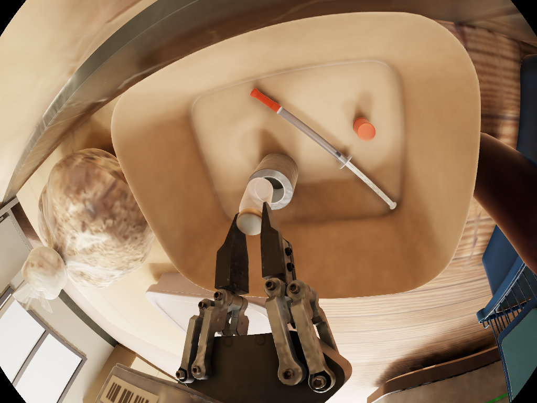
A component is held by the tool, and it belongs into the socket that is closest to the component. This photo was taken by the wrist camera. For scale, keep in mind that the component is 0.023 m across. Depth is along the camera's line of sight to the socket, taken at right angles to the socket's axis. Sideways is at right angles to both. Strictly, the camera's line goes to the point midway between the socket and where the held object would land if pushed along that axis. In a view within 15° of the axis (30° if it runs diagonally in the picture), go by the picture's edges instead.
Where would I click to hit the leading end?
(260, 188)
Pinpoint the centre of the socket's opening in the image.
(269, 190)
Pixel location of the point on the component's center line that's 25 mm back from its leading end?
(255, 203)
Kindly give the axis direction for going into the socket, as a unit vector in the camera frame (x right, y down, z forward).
[0.23, -0.52, 0.83]
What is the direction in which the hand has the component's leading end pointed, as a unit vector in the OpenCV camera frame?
[0.10, -0.53, 0.84]
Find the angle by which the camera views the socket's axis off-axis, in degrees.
32
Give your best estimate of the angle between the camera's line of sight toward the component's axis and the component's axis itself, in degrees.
30
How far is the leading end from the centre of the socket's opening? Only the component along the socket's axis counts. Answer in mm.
2.8 mm
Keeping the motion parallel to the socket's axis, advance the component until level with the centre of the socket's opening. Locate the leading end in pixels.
(261, 187)
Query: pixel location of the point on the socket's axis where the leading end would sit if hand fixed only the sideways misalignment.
(268, 191)
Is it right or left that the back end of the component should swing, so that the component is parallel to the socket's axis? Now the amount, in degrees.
6 degrees left
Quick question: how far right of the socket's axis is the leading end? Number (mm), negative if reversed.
-8.1
